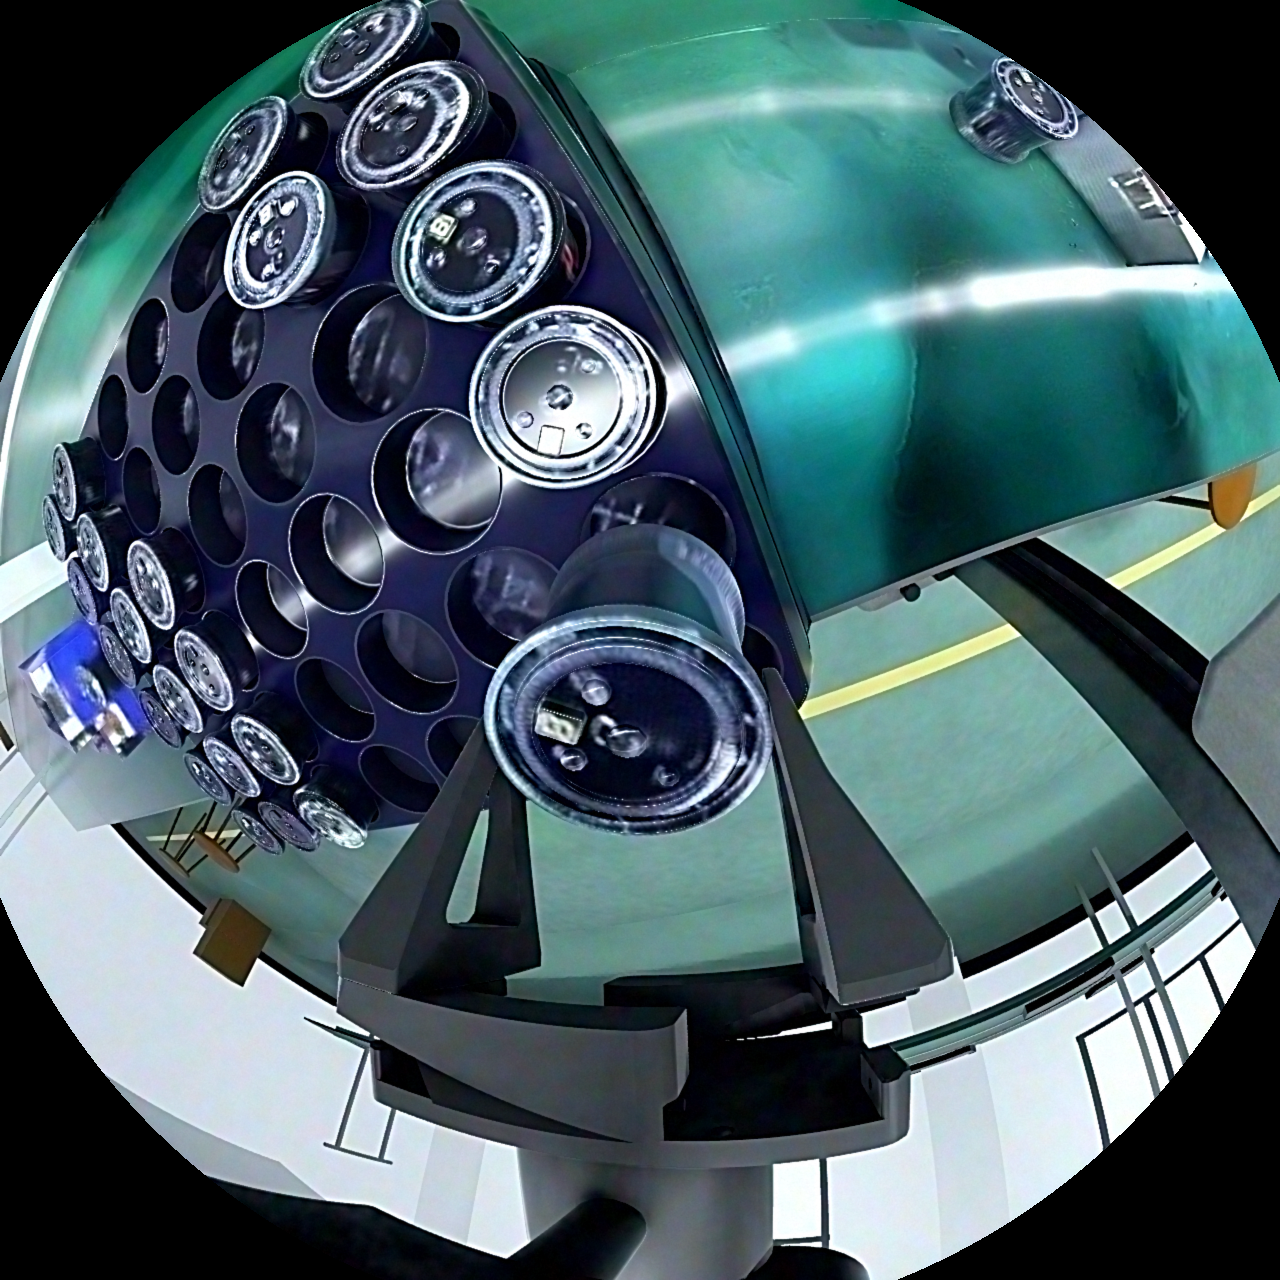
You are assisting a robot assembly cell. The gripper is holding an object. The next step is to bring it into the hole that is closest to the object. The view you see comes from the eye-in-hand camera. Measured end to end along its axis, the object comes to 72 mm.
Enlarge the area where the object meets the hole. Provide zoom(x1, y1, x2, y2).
zoom(450, 350, 910, 810)
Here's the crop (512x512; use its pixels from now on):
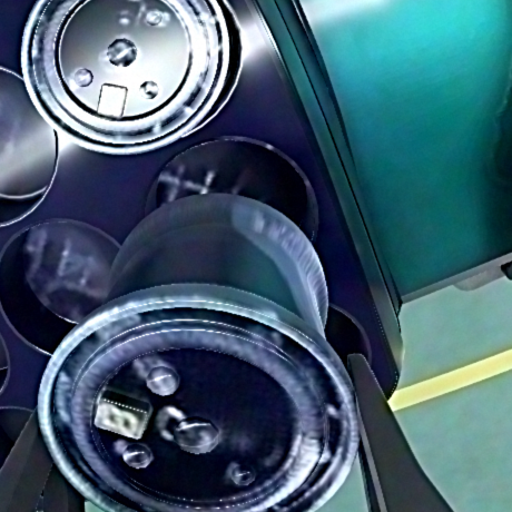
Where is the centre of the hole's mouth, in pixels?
[228, 223]
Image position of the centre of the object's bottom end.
[218, 294]
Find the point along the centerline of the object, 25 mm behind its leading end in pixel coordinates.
[212, 333]
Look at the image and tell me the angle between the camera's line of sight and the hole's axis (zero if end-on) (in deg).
19
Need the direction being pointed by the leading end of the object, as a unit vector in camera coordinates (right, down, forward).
[0.08, -0.50, 0.86]
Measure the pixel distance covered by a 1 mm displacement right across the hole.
2.4
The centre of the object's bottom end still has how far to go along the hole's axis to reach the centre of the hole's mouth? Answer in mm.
56.2 mm
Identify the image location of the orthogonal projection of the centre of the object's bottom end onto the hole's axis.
[221, 280]
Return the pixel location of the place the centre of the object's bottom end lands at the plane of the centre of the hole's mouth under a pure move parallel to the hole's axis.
[225, 235]
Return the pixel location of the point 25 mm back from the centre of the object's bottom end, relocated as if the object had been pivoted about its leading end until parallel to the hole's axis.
[213, 333]
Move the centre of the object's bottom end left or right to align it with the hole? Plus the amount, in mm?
0.6 mm right
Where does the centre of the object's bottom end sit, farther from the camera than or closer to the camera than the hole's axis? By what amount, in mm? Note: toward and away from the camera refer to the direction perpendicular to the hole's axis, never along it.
5.4 mm farther
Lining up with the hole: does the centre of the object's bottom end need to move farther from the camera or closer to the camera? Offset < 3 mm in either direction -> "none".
closer
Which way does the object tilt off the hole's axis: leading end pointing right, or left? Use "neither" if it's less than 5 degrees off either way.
neither
